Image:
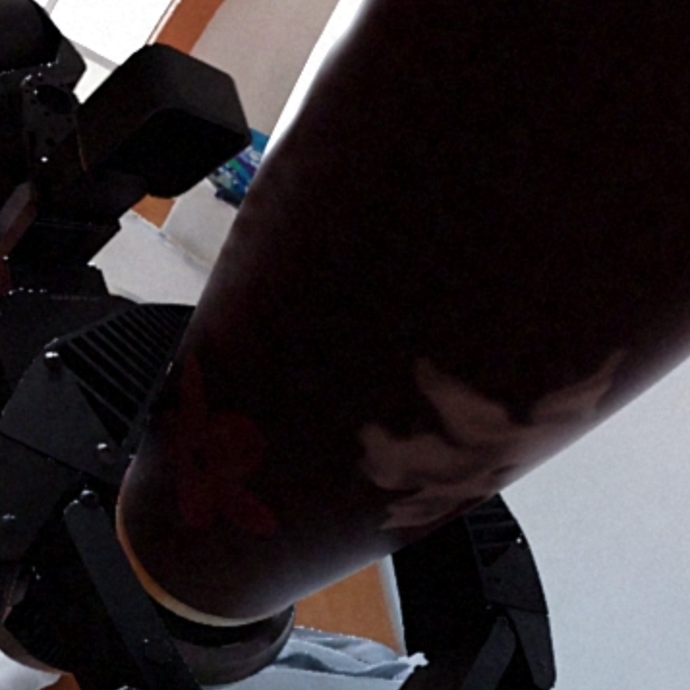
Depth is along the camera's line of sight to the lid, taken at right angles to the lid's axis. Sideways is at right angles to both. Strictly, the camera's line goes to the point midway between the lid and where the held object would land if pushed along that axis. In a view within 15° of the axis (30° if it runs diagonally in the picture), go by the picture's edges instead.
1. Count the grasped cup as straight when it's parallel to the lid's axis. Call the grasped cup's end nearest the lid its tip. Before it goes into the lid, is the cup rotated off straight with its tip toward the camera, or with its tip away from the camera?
It's rotated with its tip away from the camera.
